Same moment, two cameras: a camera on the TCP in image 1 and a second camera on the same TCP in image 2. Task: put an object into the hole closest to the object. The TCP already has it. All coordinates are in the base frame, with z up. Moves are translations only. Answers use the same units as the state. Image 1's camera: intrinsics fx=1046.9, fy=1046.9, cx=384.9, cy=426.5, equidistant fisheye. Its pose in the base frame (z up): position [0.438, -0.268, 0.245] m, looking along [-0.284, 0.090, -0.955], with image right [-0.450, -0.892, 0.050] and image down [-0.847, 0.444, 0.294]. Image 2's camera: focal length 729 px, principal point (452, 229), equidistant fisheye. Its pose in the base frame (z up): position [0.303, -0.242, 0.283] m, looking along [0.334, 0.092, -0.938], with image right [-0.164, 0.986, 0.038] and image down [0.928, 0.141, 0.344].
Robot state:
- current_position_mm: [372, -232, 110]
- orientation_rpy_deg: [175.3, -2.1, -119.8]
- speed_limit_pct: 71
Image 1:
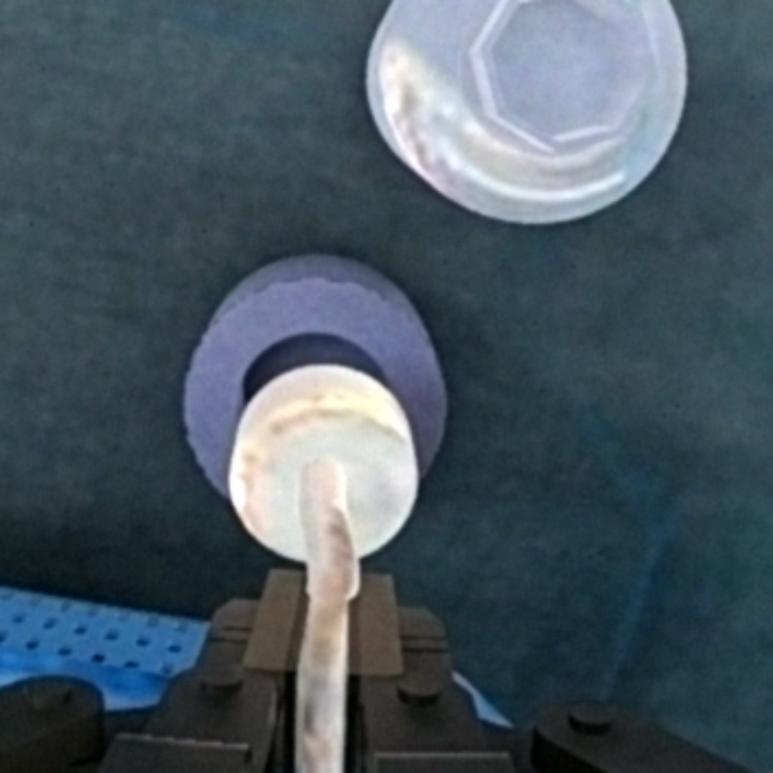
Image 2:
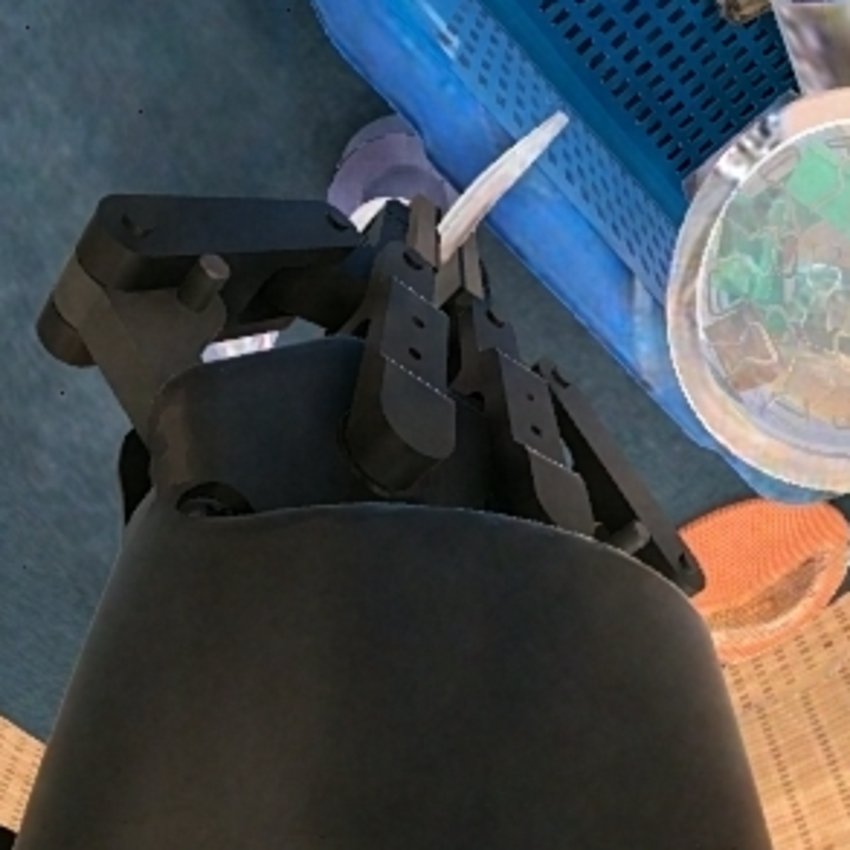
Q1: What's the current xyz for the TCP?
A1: [372, -232, 110]
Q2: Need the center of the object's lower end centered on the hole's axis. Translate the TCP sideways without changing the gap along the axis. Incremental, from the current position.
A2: [-2, 3, 0]
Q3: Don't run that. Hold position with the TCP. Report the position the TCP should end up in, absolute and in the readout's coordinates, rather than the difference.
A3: [372, -232, 110]
